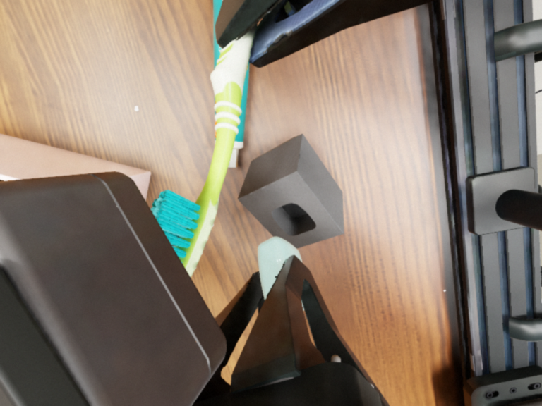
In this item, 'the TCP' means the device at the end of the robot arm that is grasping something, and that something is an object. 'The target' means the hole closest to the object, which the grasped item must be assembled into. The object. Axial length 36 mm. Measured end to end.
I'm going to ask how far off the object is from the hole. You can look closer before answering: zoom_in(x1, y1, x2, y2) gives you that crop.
zoom_in(230, 190, 340, 300)
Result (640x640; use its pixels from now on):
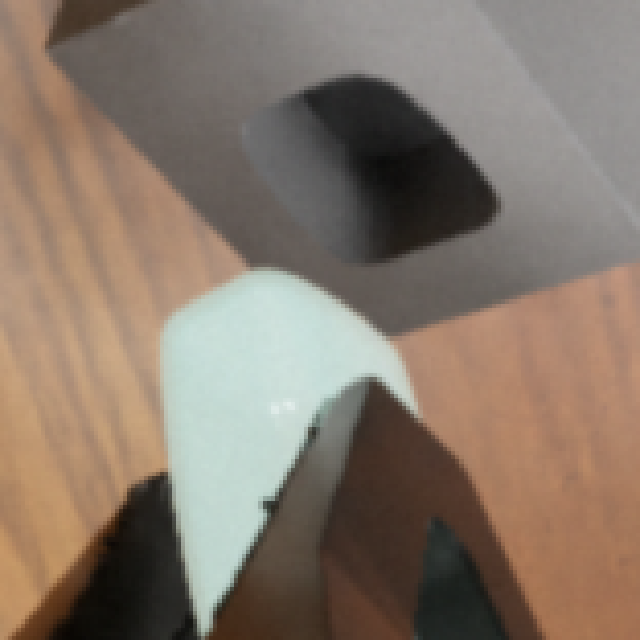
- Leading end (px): (273, 326)
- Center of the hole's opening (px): (365, 172)
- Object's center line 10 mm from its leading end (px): (289, 415)
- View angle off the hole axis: 46°
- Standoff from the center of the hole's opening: 12 mm
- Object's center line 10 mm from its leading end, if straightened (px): (258, 411)
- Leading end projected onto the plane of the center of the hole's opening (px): (290, 234)
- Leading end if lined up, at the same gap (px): (352, 266)
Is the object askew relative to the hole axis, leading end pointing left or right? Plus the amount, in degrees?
Left, 16°
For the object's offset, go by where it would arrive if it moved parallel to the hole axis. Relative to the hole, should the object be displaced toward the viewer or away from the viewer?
Toward the viewer
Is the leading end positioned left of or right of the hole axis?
Left
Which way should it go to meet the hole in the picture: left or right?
Right
